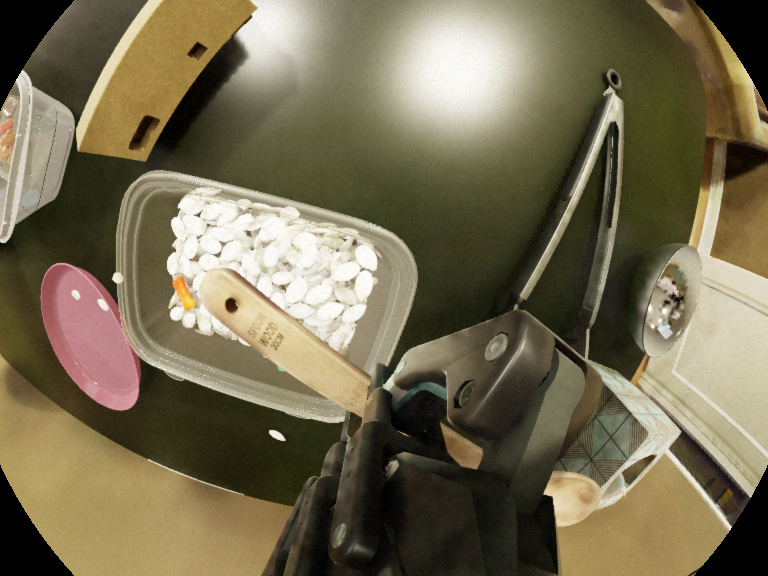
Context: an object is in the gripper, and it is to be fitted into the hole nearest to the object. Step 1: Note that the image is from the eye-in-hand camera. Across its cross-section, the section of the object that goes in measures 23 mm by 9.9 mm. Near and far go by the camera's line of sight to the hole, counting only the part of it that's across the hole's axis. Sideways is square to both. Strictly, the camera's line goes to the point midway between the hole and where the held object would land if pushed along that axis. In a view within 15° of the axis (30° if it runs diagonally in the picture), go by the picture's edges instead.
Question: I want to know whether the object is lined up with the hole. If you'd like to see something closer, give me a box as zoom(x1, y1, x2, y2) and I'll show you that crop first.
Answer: zoom(0, 0, 430, 430)
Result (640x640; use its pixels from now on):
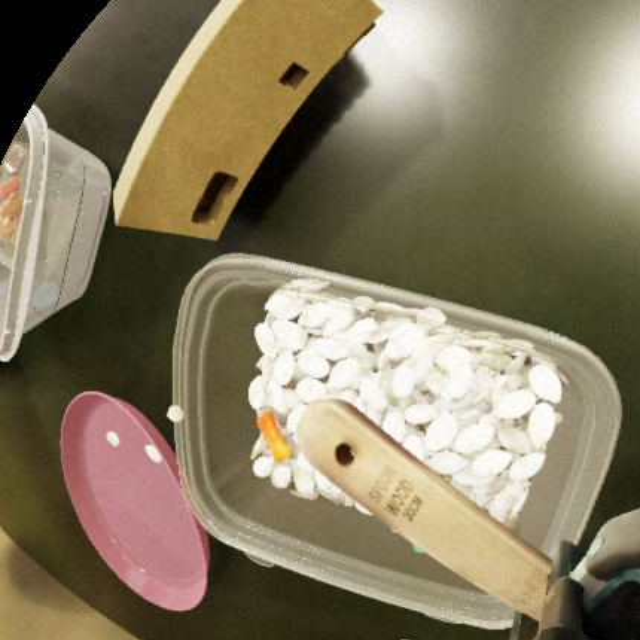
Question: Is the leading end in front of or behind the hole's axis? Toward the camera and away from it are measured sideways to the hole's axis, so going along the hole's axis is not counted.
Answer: Behind
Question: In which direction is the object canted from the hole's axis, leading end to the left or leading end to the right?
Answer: Left
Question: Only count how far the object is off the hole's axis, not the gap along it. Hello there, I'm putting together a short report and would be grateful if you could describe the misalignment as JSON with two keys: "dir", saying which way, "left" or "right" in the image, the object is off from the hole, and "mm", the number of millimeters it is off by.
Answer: {"dir": "left", "mm": 6}
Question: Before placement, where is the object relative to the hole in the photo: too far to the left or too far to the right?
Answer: It's too far to the left.
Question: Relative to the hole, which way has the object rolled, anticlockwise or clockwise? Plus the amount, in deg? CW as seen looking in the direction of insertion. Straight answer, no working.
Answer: 9° clockwise
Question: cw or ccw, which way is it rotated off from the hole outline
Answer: cw
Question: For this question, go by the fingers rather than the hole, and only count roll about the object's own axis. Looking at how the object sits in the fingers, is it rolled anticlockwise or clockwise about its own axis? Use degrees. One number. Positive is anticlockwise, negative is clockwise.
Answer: +2
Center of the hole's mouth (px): (213, 199)
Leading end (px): (306, 414)
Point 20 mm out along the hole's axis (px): (223, 221)
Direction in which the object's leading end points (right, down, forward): [-0.81, -0.58, -0.06]
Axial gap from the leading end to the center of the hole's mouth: 125 mm
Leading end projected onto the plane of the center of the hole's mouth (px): (205, 210)
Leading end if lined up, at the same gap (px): (319, 400)
